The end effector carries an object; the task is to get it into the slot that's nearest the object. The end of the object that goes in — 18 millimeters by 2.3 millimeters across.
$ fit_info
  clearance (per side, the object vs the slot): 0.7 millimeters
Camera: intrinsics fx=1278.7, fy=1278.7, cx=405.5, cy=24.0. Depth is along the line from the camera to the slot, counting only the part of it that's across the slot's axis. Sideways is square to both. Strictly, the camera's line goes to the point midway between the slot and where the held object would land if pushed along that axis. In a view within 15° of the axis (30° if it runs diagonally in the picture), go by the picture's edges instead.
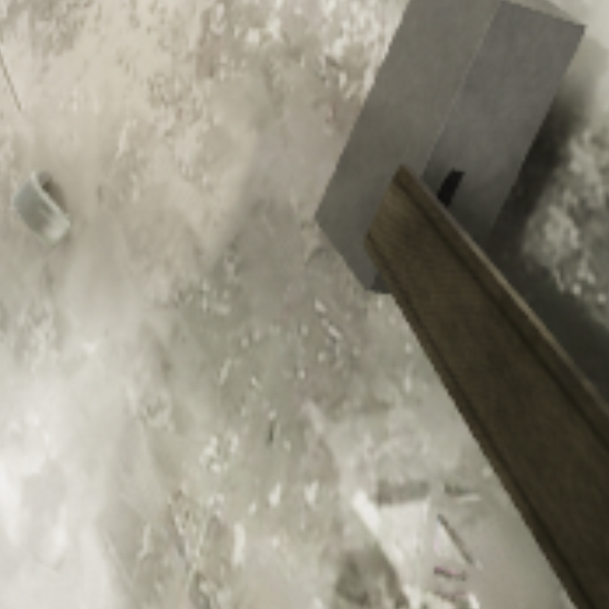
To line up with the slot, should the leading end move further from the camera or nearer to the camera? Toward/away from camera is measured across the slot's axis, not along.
further
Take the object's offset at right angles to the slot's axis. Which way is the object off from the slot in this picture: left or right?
left
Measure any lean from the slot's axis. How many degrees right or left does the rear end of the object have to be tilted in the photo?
3° right.
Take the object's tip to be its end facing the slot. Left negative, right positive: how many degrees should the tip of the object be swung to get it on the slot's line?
-3°
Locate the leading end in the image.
x=385, y=205
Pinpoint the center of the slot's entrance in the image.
x=436, y=214
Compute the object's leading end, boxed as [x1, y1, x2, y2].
[363, 163, 409, 246]
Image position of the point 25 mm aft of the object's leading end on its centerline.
x=438, y=283
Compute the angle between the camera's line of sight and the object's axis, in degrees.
38
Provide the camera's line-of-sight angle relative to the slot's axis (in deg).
40
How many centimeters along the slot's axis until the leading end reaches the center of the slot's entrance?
0.24 cm
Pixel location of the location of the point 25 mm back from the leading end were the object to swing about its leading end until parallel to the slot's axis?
x=446, y=278
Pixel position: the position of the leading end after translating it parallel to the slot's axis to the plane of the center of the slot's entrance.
x=379, y=199
